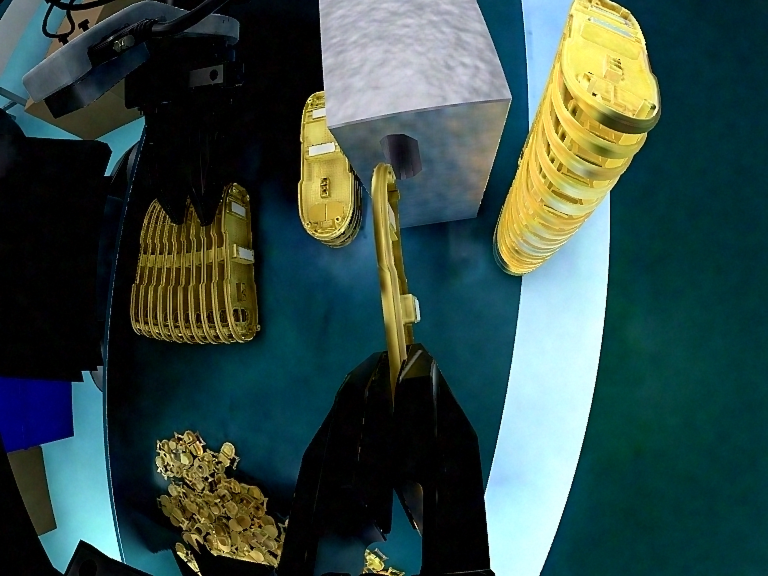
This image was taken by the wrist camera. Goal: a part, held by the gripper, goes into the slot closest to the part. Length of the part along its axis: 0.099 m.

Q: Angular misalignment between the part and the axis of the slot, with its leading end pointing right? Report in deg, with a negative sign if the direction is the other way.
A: 0
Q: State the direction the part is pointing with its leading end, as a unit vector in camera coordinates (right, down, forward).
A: [-0.11, -0.99, 0.09]
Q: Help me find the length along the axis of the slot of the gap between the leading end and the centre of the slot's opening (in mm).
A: 4 mm
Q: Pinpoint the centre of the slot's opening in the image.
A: [403, 158]
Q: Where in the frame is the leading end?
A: [384, 168]
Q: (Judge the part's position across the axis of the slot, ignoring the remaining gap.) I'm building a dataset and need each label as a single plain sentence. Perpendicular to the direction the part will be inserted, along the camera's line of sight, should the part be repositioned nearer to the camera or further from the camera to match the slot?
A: It should be repositioned further from the camera.
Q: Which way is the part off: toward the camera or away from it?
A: Toward the camera, 2 mm.
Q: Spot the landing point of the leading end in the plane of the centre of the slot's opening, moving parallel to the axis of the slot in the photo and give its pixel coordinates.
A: [383, 159]
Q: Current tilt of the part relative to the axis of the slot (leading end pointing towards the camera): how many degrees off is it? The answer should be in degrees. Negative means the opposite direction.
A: 1
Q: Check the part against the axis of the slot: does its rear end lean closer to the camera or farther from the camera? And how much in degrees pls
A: farther, 1°
